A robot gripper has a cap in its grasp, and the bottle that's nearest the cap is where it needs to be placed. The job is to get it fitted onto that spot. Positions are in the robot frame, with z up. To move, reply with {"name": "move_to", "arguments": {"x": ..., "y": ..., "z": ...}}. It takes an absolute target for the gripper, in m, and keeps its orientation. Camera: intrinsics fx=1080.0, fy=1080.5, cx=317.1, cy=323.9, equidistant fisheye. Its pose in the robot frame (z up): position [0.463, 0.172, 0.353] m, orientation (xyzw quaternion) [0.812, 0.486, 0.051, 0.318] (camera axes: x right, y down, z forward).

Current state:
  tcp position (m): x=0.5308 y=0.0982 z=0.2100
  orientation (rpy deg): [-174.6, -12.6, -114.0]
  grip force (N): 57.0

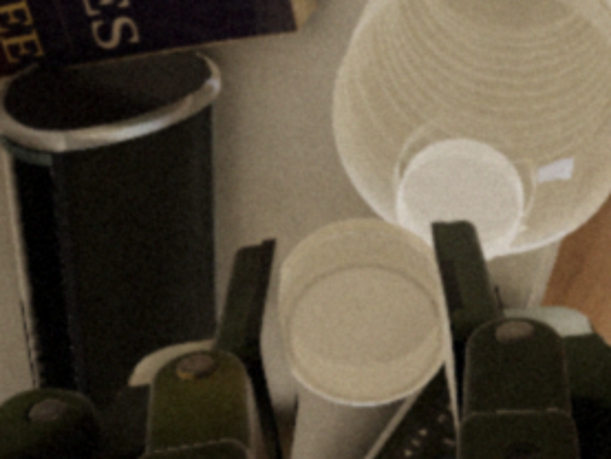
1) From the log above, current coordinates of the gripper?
x=0.5308 y=0.0982 z=0.2100
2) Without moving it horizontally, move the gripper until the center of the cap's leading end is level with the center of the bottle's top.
{"name": "move_to", "arguments": {"x": 0.5308, "y": 0.0982, "z": 0.1870}}
